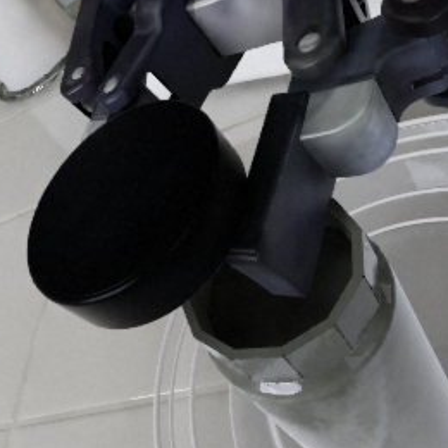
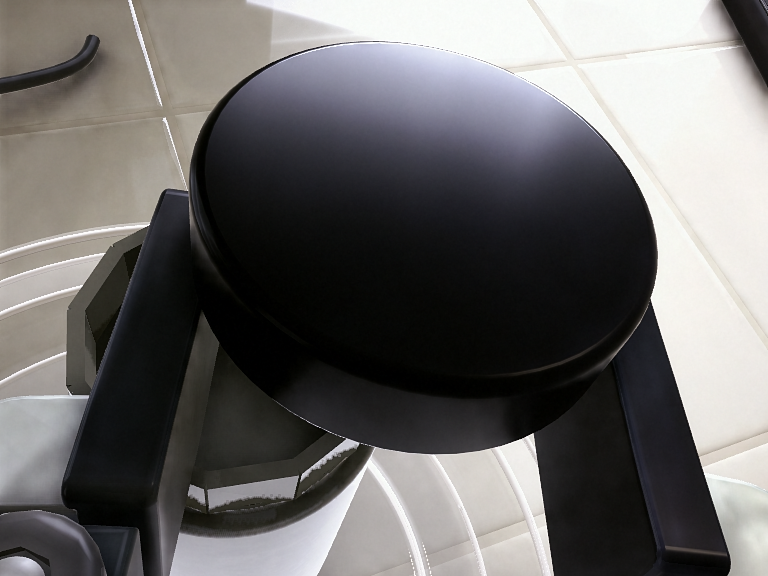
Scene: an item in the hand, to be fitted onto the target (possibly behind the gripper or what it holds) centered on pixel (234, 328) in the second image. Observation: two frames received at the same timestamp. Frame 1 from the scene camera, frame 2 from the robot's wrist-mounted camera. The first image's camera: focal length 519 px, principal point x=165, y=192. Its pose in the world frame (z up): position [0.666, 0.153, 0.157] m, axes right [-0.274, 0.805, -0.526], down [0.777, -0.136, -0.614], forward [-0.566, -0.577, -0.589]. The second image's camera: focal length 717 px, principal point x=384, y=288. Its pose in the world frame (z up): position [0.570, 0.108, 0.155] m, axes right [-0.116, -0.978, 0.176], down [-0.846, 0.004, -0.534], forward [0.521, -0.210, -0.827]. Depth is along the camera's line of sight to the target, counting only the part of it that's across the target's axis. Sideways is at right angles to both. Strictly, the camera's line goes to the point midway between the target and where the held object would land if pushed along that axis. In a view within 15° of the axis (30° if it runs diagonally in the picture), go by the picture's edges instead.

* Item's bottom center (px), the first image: x=148, y=222
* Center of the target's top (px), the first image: x=264, y=266
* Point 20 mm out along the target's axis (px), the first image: x=218, y=206
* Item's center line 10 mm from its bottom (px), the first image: x=117, y=195
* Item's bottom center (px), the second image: x=409, y=259
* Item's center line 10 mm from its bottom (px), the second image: x=431, y=193
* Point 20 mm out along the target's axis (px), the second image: x=234, y=230
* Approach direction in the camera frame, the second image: [-0.18, 0.53, 0.83]
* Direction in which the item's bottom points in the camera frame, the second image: [-0.19, 0.60, 0.77]
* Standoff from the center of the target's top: 16.8 mm
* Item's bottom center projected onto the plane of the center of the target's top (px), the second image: x=381, y=334
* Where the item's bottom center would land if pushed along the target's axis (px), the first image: x=189, y=266
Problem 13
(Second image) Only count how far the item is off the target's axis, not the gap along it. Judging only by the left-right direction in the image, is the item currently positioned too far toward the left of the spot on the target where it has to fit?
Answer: No
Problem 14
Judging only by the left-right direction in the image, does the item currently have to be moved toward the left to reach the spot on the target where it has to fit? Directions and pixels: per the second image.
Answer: Yes
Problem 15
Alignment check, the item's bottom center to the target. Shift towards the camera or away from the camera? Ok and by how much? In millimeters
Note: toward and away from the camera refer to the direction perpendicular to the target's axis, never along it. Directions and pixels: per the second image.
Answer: 2.9 mm towards
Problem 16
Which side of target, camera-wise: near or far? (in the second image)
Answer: Far.
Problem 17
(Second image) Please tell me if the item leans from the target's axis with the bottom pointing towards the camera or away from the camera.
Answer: Towards
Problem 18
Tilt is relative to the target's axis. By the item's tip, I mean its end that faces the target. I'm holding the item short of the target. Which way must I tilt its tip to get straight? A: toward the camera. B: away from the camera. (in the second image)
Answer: B
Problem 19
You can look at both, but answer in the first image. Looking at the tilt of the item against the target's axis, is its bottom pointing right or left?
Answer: Right
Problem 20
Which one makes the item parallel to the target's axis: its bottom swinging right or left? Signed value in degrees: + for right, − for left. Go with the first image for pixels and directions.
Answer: -5
